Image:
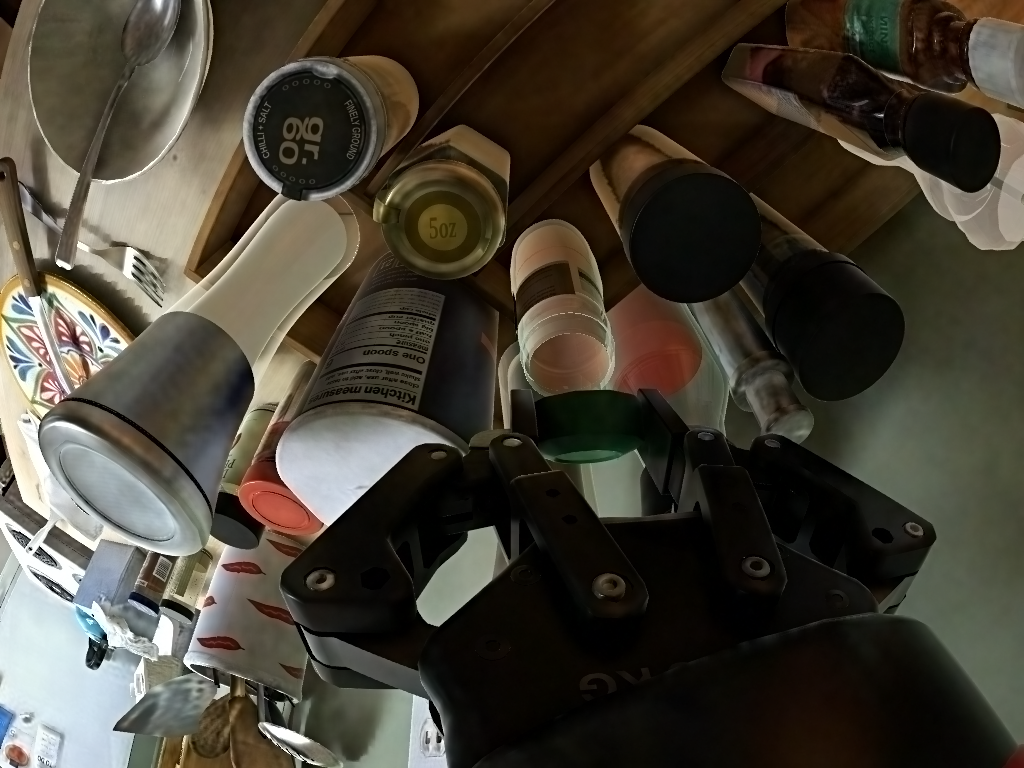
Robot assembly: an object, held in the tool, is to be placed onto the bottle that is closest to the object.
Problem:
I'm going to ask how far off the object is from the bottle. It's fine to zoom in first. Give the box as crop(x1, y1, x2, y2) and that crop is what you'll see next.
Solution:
crop(490, 290, 700, 500)
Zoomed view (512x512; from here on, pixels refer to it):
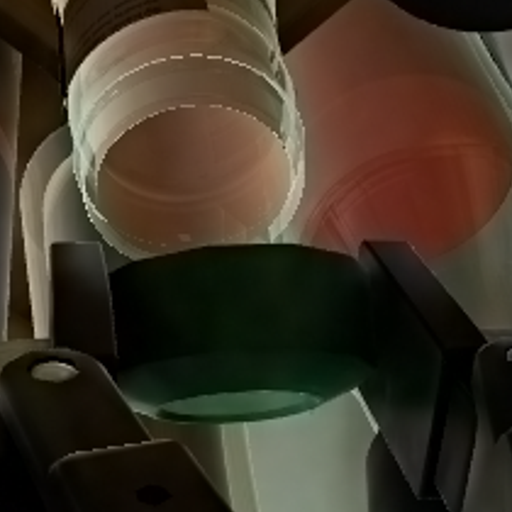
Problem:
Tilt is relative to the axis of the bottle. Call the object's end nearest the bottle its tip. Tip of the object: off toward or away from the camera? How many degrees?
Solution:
Toward, 30°
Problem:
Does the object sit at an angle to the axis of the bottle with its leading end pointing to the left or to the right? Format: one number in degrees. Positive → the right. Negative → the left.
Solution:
4
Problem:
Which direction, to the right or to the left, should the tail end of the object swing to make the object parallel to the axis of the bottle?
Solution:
Right
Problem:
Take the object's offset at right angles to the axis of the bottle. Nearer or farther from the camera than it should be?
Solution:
farther
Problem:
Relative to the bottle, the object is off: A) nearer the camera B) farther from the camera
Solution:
B
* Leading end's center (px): [228, 288]
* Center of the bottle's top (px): [194, 189]
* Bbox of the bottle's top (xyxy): [83, 96, 305, 272]
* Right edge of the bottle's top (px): [306, 172]
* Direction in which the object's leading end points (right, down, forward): [-0.03, -0.94, 0.34]
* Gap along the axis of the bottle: 19.3 mm
